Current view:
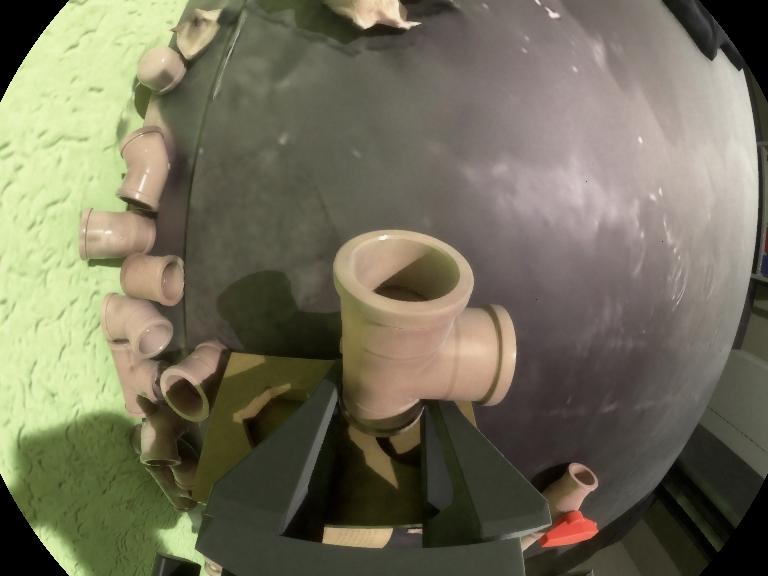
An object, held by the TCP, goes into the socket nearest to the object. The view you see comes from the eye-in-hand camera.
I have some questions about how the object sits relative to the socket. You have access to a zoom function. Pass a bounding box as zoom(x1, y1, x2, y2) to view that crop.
zoom(210, 150, 580, 520)
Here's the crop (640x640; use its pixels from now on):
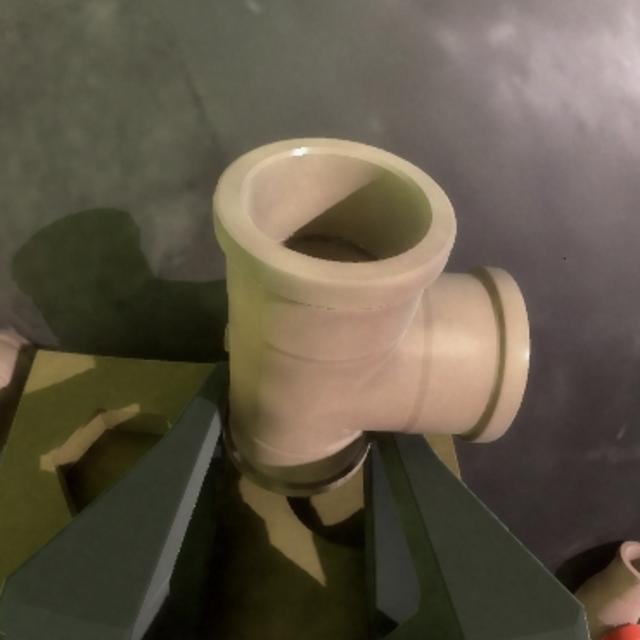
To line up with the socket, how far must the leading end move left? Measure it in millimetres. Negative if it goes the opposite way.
-18.5
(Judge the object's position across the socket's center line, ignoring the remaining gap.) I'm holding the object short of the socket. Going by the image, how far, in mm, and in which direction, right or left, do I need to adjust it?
18.5 mm, right
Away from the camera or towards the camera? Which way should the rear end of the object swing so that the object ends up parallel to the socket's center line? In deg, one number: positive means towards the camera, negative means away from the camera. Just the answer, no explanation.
0
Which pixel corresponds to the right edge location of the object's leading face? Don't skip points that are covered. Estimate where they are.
[366, 451]
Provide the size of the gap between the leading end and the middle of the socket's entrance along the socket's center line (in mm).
16.5 mm
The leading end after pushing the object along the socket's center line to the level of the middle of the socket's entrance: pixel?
[291, 458]
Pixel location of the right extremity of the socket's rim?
[430, 495]
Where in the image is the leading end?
[296, 430]
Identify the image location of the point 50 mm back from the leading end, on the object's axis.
[322, 286]
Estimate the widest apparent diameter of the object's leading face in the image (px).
146 px
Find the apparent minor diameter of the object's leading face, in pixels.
125 px
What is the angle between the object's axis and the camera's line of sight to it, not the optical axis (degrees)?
29 deg
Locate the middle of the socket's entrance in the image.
[358, 476]
